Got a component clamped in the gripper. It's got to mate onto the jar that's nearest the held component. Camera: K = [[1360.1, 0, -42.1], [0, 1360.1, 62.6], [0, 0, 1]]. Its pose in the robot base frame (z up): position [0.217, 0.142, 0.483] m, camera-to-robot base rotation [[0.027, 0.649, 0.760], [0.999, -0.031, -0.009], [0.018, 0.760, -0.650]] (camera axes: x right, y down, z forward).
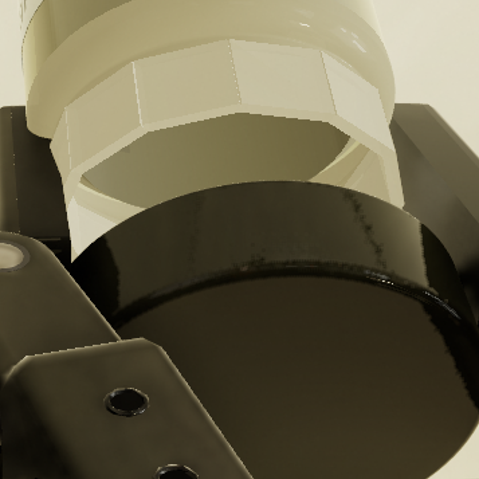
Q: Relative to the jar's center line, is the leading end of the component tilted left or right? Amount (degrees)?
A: 1.4° left

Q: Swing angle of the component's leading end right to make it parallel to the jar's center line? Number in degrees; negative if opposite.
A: 1.4

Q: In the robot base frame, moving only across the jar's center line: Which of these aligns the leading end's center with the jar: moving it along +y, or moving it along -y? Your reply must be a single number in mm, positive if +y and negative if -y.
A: -2

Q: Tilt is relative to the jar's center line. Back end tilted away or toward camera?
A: toward

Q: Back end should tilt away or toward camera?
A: away
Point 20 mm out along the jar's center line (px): (254, 380)

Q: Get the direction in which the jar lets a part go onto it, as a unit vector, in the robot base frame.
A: [0.00, 0.00, -1.00]
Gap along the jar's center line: 11 mm
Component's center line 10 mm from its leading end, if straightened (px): (263, 411)
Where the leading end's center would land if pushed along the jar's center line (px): (233, 242)

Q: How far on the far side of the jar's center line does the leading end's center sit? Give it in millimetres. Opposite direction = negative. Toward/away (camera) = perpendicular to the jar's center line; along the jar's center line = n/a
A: 6

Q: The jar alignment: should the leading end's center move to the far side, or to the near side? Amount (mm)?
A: 6 mm to the near side
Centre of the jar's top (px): (225, 214)
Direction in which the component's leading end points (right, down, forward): [0.00, -0.64, 0.77]
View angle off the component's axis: 51.6°
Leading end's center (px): (248, 326)
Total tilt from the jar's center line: 9.9°
